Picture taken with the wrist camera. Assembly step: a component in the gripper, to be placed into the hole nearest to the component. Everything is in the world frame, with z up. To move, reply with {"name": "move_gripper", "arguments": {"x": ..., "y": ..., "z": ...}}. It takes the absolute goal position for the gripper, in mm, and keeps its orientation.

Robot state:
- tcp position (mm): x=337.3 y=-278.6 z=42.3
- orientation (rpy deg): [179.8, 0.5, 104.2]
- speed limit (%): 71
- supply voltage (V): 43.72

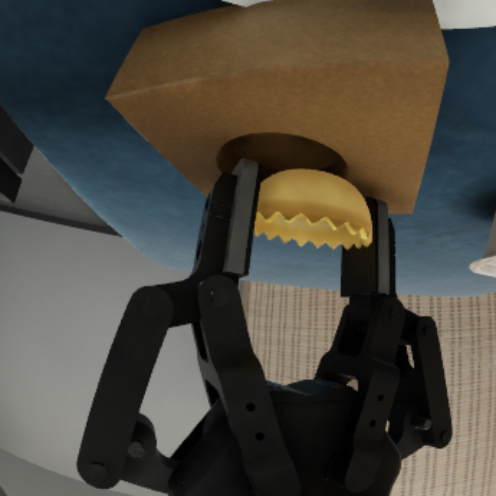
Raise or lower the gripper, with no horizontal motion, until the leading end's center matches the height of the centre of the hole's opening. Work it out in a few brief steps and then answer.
Now at x=337.3 y=-278.6 z=42.3
Move by x=0.0 y=0.0 z=-2.1
x: 337.3 + 0.0 = 337.3
y: -278.6 + 0.0 = -278.6
z: 42.3 - 2.1 = 40.2
Final answer: {"name": "move_gripper", "arguments": {"x": 337.3, "y": -278.6, "z": 40.2}}

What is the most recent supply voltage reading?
43.72 V
